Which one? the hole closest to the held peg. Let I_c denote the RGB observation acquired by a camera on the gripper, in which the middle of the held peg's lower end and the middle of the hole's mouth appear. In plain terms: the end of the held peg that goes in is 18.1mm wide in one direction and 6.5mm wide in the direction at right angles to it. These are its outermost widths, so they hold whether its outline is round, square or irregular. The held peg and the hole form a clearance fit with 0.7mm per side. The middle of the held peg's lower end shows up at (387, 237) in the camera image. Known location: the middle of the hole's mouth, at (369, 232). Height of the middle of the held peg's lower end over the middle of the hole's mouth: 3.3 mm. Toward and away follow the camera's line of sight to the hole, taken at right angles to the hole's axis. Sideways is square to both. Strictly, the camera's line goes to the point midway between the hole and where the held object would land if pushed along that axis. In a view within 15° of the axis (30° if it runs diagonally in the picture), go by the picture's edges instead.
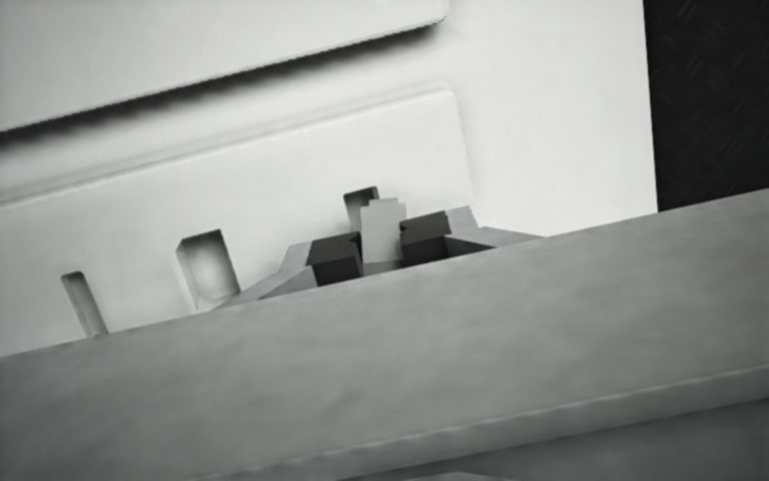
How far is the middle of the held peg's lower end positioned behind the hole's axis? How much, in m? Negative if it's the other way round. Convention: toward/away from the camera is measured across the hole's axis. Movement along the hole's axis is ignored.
0.0018
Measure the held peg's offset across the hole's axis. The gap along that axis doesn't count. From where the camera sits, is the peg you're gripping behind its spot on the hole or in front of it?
Behind
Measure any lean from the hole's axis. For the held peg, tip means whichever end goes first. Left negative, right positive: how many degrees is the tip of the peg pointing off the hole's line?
9.9°
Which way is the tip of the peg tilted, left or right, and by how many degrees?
Right, 9.9 degrees
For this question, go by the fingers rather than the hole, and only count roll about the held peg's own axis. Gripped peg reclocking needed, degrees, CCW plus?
+7.7°
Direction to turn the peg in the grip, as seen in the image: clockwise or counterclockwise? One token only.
counterclockwise
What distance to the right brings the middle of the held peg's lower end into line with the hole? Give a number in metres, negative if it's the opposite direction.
-0.0030
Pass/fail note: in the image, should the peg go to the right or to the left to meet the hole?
To the left
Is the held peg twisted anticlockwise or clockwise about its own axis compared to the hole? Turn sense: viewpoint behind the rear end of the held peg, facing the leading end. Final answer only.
Clockwise
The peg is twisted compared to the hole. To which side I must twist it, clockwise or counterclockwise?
Counterclockwise
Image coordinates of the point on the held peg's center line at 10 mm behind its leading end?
(388, 253)
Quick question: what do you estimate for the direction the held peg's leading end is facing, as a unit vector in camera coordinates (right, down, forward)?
[0.00, -0.35, 0.94]
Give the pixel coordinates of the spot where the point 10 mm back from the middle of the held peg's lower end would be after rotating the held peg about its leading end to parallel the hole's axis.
(396, 252)
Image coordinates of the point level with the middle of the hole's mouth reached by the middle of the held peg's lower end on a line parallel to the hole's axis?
(384, 232)
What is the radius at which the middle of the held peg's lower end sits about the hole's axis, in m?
0.0035
